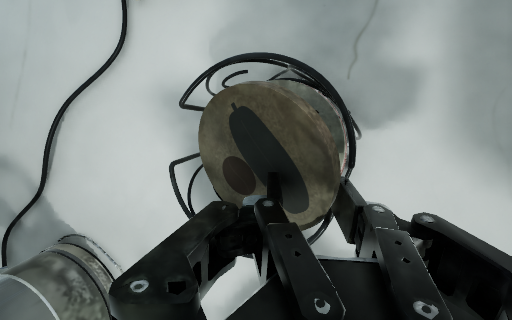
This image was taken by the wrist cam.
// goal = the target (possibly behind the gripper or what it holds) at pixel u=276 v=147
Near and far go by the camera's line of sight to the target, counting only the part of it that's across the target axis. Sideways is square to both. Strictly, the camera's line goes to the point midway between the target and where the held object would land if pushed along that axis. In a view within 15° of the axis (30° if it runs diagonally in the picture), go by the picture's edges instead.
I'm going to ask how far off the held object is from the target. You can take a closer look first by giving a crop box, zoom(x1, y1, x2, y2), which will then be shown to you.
zoom(160, 30, 420, 290)
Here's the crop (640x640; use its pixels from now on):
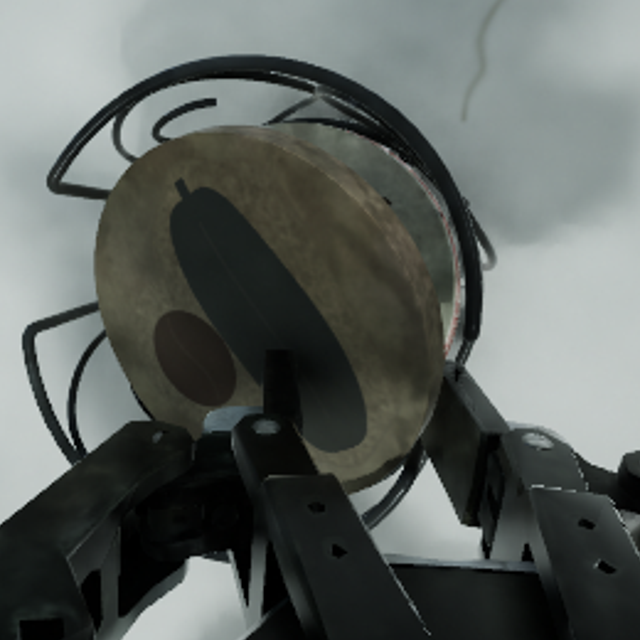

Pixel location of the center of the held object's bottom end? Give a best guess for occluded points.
(257, 318)

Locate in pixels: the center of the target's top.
(286, 288)

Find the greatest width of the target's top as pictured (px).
323 px

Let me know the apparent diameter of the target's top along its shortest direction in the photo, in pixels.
308 px

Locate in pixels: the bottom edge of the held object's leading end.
(352, 478)

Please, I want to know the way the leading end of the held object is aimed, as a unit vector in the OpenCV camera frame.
[0.56, -0.40, 0.72]

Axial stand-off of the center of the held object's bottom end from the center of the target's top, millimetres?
Unclear from this far: roughly 25 to 47 mm. A closer look would help.

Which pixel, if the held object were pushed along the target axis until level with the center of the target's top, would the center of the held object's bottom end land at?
(293, 299)

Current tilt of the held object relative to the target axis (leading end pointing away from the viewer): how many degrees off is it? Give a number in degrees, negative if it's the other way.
-21

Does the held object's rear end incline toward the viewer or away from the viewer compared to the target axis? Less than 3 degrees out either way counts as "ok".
Away

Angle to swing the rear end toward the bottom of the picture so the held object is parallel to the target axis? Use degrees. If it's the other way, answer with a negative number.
-6

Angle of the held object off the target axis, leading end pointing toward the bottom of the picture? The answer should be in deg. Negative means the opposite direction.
-6
